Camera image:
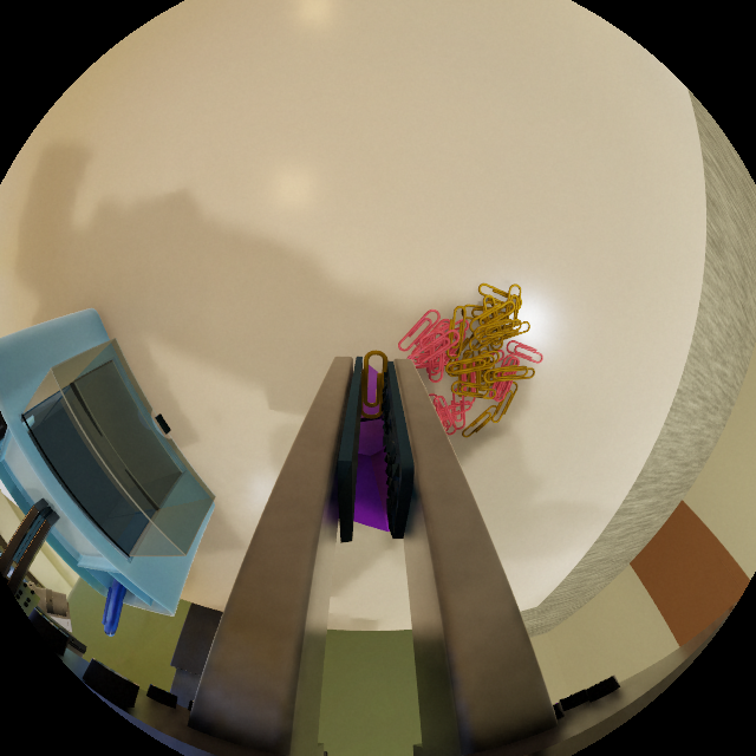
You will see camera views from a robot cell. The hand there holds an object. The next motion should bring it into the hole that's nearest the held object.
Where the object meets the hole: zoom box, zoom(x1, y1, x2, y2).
zoom(300, 320, 430, 450)
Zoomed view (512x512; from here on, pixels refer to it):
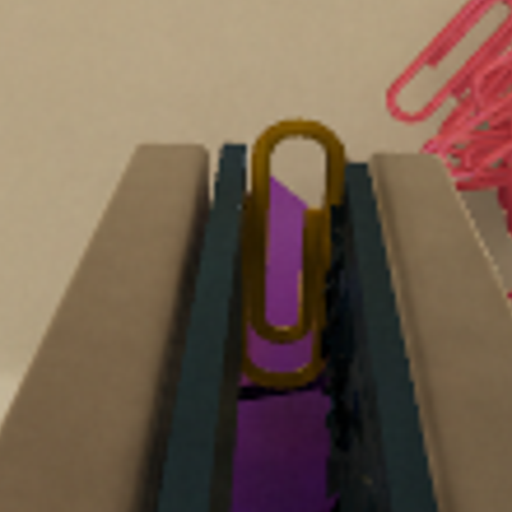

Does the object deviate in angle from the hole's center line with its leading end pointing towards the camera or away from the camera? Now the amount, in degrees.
Away, 21.0°

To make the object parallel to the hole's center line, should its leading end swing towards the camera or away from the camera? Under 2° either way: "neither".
Towards

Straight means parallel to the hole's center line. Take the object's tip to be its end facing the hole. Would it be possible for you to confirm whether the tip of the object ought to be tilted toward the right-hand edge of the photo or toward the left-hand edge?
It ought to be tilted toward the right-hand edge.

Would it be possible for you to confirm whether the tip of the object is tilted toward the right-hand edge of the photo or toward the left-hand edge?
It is tilted toward the left-hand edge.

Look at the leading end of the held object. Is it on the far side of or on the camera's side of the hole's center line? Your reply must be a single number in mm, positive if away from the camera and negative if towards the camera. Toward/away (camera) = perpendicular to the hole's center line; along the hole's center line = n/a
-2.0

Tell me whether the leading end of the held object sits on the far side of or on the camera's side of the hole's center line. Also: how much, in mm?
Camera's side, 2.0 mm

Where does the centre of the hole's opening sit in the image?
x=273, y=388

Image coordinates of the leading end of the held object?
x=278, y=386

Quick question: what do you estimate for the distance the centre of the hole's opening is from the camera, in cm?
10.6 cm

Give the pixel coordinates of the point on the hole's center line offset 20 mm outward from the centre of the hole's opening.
x=231, y=185

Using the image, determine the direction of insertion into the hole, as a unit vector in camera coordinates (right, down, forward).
[0.16, 0.91, 0.37]

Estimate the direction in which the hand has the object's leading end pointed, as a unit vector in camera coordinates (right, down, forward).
[-0.05, 0.75, 0.66]

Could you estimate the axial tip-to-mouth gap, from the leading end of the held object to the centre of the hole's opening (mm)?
1.3 mm

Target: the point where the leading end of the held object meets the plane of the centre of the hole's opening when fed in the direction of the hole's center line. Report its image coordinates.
x=280, y=397
